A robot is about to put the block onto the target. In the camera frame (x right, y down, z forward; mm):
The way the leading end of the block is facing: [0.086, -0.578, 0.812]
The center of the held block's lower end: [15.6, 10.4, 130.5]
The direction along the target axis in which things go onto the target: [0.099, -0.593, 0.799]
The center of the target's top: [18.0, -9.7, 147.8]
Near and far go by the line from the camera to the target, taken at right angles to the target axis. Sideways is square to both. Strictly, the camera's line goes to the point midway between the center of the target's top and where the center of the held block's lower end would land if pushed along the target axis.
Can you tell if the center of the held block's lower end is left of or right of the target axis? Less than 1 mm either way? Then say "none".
none
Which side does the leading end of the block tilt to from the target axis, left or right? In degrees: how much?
1° left
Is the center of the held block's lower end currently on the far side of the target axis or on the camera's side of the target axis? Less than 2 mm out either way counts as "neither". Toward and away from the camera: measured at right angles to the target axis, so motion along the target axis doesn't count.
far side
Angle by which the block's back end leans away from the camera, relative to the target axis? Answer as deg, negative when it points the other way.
-1
